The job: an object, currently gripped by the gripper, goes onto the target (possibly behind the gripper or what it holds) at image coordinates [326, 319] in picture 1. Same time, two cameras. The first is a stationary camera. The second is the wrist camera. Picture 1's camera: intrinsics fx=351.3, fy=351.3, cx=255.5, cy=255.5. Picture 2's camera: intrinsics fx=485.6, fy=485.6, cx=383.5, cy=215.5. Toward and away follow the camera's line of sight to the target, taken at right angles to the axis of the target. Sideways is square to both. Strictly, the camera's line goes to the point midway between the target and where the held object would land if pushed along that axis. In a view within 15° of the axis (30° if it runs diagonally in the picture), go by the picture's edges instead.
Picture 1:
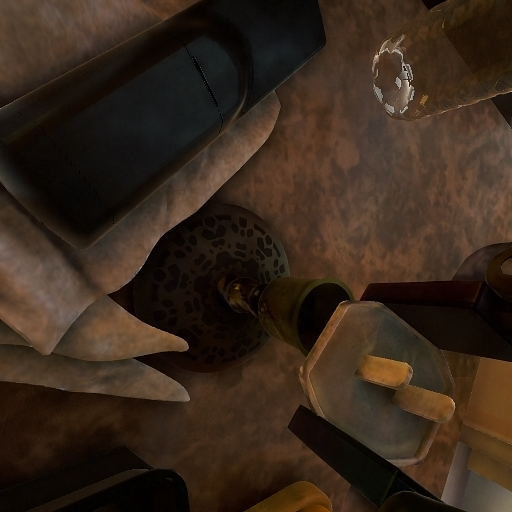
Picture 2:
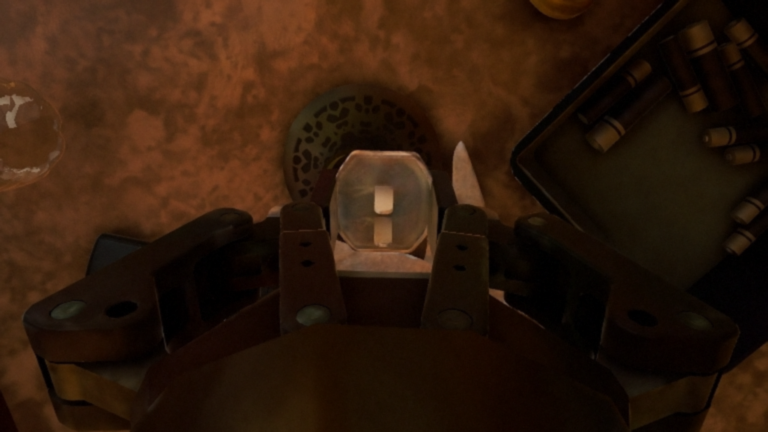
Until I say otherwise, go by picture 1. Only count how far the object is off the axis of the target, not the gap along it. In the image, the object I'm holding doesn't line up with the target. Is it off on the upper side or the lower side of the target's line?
lower
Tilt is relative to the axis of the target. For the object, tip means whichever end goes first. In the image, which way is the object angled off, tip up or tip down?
Tip down
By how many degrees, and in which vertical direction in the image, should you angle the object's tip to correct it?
5.6° up
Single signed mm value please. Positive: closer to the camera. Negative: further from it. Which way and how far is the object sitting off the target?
5.9
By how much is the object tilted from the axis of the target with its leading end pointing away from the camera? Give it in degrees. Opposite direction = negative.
18.1
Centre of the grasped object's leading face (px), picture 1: (376, 379)
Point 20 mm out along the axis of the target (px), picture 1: (372, 333)
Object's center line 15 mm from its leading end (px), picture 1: (416, 391)
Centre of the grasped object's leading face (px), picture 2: (383, 201)
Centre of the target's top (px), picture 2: (353, 184)
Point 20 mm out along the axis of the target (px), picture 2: (349, 191)
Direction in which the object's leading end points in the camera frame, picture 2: [0.01, -0.50, 0.86]
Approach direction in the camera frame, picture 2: [0.00, -0.20, 0.98]
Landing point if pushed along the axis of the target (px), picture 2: (384, 189)
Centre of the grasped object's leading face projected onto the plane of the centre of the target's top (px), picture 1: (304, 348)
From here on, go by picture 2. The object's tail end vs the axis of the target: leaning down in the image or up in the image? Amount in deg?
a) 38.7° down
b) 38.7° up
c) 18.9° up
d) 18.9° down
d
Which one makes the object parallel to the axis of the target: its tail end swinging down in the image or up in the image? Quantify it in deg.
Up, 18.9°
